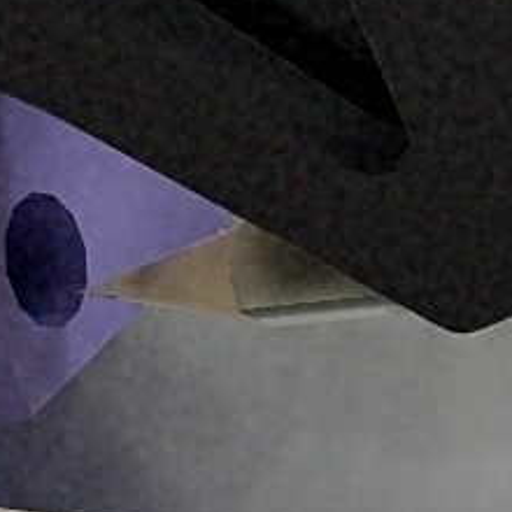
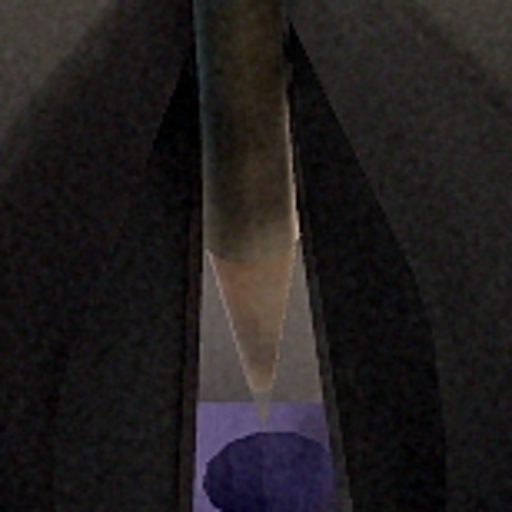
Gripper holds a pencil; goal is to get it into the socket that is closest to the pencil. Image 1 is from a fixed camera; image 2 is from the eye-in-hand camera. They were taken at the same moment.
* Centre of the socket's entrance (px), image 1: x=46, y=260
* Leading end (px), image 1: x=78, y=292
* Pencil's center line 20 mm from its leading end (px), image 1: x=302, y=266
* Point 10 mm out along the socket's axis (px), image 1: x=155, y=243
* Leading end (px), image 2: x=264, y=433
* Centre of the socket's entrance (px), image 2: x=269, y=474
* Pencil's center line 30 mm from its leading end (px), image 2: x=241, y=70
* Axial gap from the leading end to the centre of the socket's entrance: 1.1 mm
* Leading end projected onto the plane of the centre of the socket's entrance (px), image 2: x=265, y=446
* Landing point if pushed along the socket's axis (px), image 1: x=66, y=293
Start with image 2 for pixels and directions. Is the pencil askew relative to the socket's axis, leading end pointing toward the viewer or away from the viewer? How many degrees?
Toward, 1°
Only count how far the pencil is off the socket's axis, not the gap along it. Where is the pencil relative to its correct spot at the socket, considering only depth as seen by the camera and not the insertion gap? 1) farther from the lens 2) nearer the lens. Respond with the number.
1
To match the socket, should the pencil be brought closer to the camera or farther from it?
Closer
